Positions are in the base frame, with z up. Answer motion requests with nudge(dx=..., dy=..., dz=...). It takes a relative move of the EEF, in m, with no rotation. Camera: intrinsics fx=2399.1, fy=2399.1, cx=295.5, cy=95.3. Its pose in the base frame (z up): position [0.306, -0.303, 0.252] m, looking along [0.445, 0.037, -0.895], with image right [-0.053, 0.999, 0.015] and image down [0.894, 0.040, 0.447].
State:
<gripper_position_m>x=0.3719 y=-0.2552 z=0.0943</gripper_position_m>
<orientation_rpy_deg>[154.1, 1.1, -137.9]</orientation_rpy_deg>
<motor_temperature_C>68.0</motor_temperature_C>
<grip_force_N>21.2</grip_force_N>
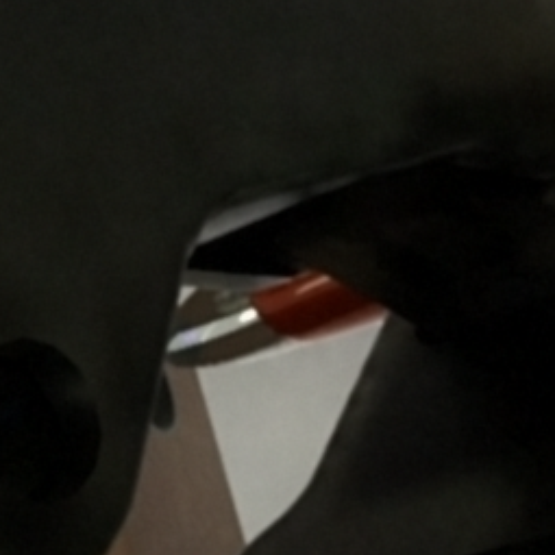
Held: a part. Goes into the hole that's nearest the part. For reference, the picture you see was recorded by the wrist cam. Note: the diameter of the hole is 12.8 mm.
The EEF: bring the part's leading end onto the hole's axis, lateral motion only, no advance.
nudge(dx=0.0003, dy=0.0002, dz=-0.0005)
